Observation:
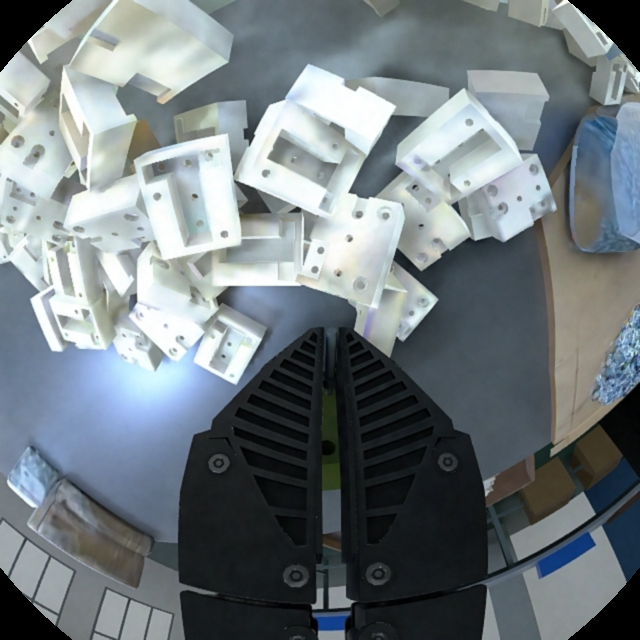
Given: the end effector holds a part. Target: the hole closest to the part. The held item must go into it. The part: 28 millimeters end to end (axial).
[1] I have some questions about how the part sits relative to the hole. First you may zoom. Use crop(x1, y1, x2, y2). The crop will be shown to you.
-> crop(220, 310, 400, 490)
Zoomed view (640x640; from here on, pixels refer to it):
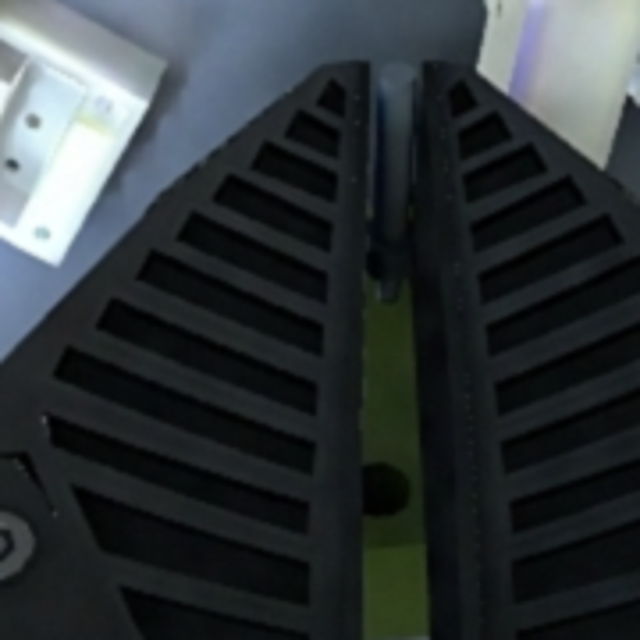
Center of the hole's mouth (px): (379, 489)
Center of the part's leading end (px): (387, 294)
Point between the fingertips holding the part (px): (391, 181)
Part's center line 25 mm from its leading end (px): (398, 102)
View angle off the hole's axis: 37 deg
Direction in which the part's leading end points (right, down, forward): [-0.02, 0.84, 0.54]
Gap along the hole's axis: 24.6 mm
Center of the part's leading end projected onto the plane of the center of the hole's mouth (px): (379, 444)
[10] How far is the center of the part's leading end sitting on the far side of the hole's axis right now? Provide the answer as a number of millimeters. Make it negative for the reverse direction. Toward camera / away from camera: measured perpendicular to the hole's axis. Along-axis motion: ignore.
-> 6.9
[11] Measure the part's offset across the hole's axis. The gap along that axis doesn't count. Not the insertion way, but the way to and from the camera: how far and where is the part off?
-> 6.9 mm too far from the camera
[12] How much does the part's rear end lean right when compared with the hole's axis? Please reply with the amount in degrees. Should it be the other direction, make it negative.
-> 0
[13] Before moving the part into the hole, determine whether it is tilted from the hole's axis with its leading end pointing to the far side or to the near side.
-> Far side
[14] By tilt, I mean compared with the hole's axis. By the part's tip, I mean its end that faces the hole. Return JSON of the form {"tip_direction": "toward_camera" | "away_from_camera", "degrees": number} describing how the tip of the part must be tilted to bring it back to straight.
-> {"tip_direction": "toward_camera", "degrees": 6}
